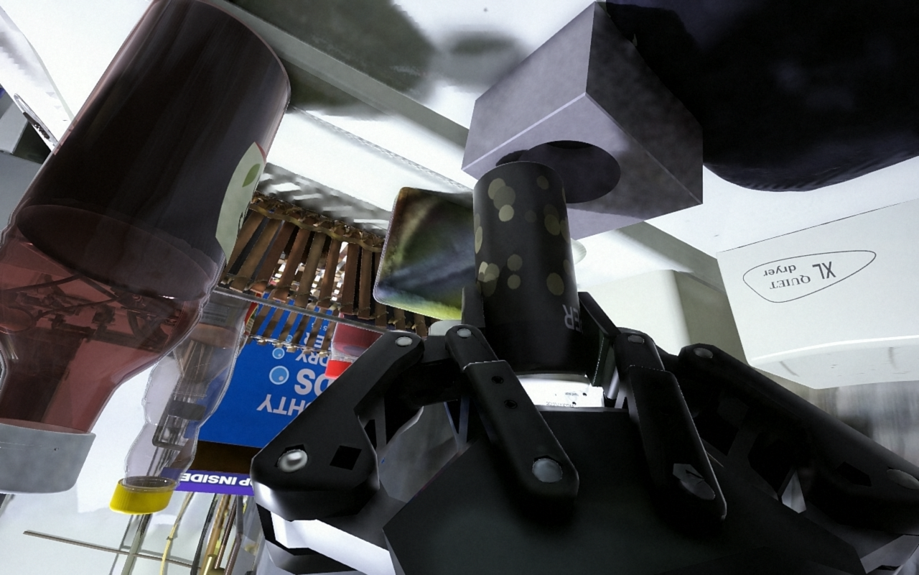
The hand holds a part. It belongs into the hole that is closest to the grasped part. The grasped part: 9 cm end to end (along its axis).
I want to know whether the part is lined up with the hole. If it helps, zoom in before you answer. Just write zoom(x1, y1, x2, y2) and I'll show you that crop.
zoom(260, 10, 650, 400)
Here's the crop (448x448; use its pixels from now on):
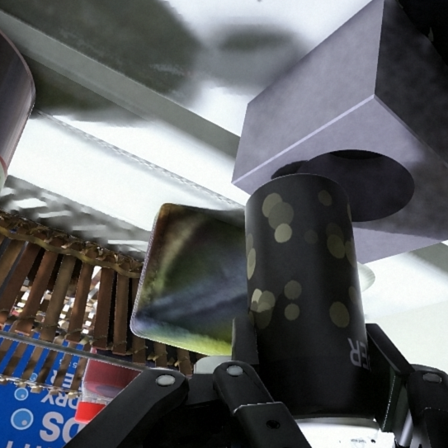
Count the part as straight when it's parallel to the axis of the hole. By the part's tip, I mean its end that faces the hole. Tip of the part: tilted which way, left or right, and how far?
13° to the left
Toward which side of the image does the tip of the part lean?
Left
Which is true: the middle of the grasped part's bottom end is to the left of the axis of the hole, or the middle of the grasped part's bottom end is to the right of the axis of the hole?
left
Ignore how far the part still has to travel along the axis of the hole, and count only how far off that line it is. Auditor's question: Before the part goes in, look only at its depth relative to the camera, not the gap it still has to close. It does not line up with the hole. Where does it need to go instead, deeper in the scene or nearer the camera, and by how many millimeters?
Nearer the camera, 4.2 mm
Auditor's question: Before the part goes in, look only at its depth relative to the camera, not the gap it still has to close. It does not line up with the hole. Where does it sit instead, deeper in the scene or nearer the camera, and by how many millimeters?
Deeper in the scene, 4.2 mm
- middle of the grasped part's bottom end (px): (295, 203)
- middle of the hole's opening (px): (351, 190)
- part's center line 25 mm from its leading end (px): (301, 259)
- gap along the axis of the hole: 0.0057 m
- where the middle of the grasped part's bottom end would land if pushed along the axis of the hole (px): (297, 191)
